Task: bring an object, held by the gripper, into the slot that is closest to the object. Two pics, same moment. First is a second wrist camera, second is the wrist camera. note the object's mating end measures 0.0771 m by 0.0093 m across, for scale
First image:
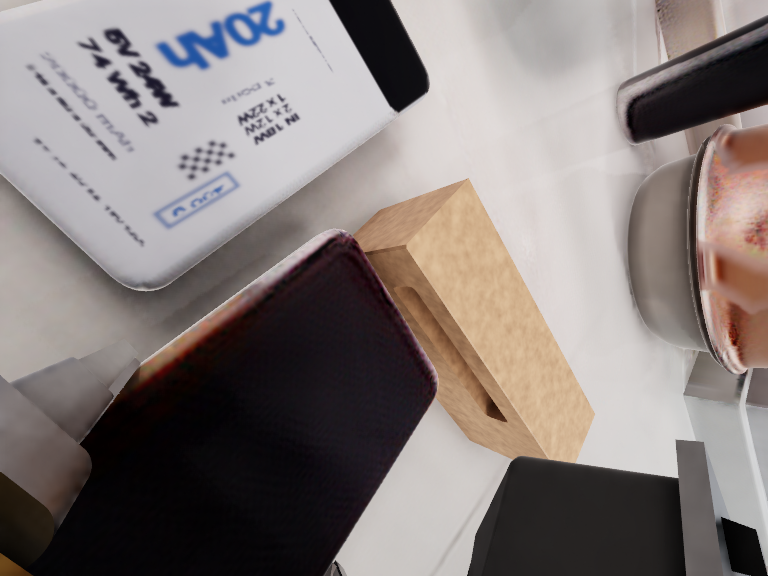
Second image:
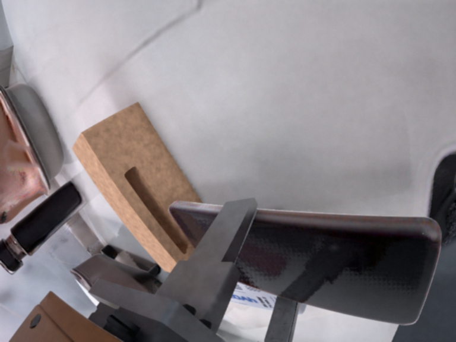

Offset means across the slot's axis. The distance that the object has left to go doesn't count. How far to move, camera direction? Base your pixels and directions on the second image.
26.8 mm toward the camera.

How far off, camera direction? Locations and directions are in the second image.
26.8 mm too far from the camera.

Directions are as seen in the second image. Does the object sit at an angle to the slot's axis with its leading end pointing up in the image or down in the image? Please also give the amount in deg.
up, 10°

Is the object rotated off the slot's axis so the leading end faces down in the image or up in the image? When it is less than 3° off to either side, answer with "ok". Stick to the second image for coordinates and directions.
up

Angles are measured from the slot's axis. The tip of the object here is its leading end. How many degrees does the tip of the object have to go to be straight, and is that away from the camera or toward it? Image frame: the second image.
3°, toward the camera

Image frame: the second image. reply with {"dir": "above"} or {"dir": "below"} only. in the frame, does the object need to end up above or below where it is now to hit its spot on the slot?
{"dir": "above"}
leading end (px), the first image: [392, 308]
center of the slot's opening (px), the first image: [454, 360]
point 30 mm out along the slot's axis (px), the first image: [412, 421]
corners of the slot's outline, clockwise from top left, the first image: [391, 286], [412, 286], [509, 424], [485, 415]
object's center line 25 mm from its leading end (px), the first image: [351, 354]
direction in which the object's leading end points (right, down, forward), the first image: [0.57, -0.58, 0.58]
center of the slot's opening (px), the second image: [159, 212]
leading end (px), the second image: [192, 239]
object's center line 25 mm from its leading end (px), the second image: [212, 245]
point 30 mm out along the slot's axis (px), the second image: [182, 210]
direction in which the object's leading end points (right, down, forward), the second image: [-0.69, 0.04, 0.72]
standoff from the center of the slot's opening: 0.0052 m
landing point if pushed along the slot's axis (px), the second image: [188, 239]
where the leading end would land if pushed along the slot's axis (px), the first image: [400, 299]
